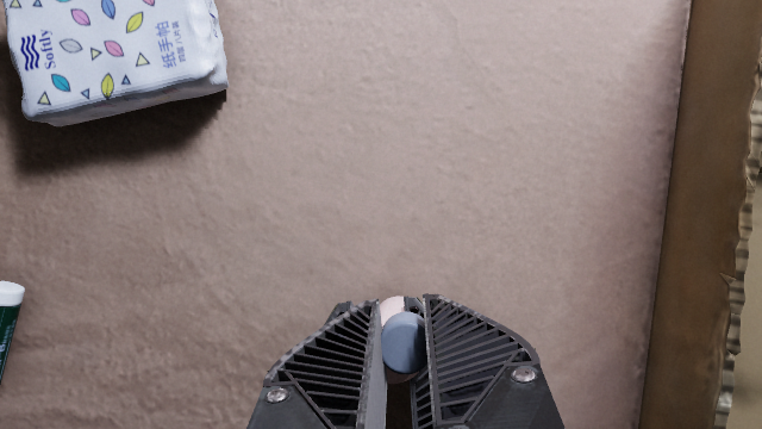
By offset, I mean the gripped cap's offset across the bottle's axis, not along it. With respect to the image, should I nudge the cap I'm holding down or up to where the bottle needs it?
down
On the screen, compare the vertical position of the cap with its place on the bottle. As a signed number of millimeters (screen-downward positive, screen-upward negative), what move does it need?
+9 mm
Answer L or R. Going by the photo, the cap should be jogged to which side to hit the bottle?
L
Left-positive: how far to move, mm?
4 mm
